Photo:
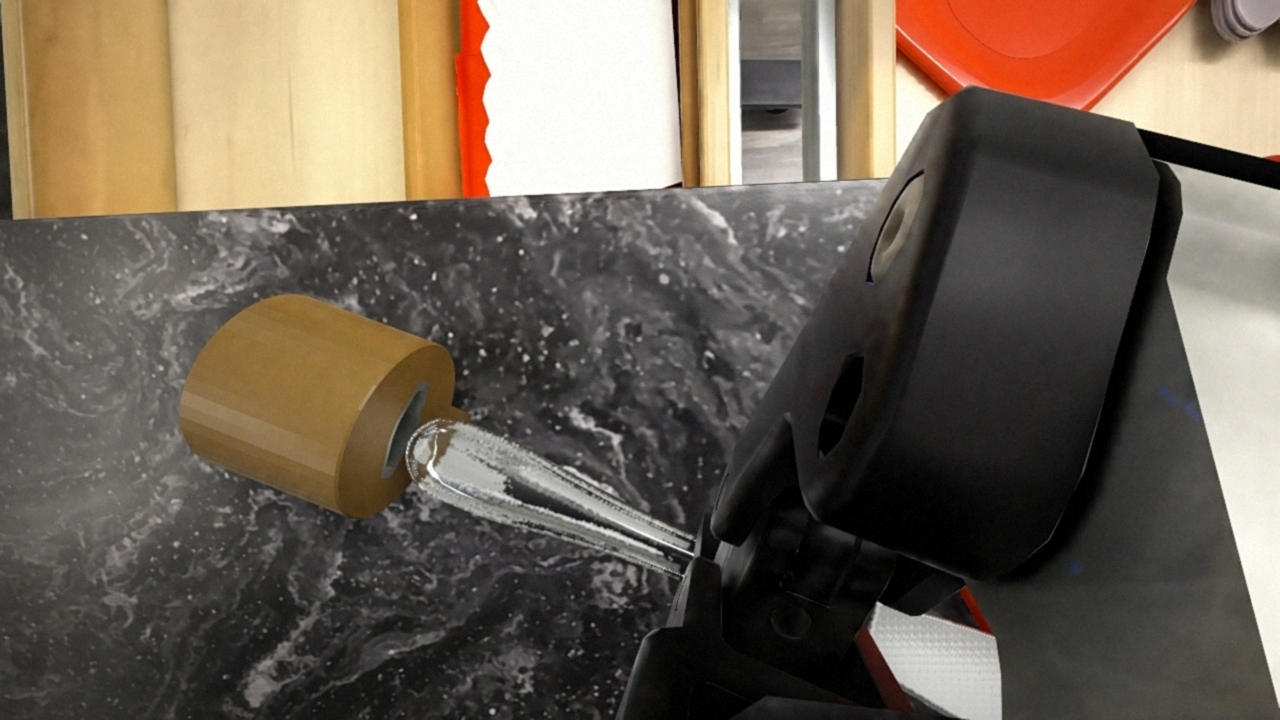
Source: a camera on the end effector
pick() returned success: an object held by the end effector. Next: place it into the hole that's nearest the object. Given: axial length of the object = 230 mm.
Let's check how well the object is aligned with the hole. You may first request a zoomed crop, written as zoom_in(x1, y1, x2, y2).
zoom_in(340, 280, 670, 610)
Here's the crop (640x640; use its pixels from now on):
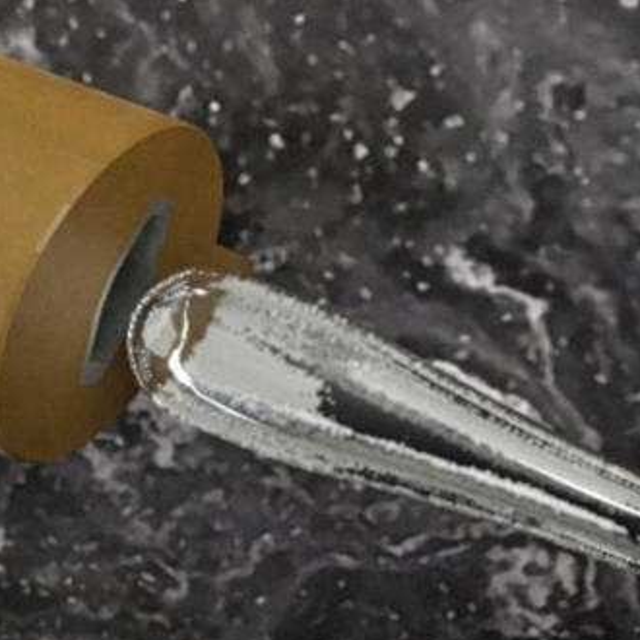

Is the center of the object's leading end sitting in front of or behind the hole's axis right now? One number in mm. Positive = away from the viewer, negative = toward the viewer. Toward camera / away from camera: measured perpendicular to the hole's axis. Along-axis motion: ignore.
2

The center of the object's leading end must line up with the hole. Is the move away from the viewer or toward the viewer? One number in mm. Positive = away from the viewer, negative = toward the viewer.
-2

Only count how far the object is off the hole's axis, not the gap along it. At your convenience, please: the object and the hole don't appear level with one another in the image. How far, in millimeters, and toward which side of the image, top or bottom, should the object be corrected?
Toward the top, 2 mm
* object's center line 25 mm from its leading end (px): (302, 382)
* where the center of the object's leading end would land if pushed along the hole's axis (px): (123, 309)
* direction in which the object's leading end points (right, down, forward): [-0.93, -0.33, 0.16]
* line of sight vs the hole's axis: 65.3 degrees
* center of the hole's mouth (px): (127, 289)
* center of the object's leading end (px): (136, 314)

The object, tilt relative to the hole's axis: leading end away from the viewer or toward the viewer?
away

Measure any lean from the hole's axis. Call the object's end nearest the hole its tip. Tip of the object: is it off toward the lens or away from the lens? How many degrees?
Away from the lens, 5.3°
